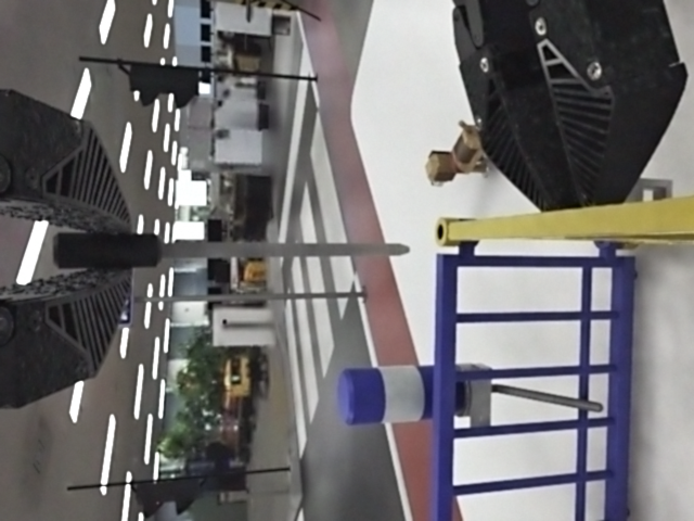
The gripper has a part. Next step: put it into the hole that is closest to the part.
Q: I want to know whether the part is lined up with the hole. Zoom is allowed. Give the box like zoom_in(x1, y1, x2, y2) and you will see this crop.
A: zoom_in(320, 160, 470, 310)
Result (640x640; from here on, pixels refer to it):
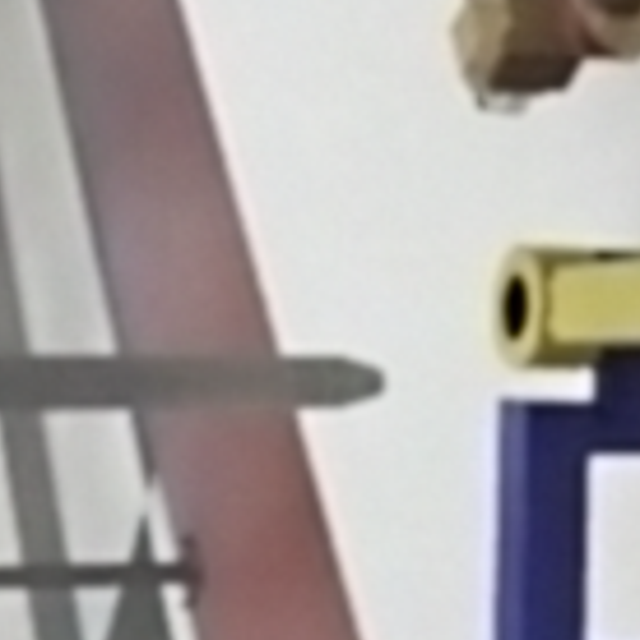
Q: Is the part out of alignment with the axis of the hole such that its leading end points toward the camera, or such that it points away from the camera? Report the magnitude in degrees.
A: Away, 12 deg
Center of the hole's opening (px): [514, 307]
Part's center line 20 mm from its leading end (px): [216, 382]
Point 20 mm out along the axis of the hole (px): [344, 303]
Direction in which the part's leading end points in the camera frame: [0.90, -0.01, 0.44]
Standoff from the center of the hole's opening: 15.9 mm
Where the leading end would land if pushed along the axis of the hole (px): [513, 383]
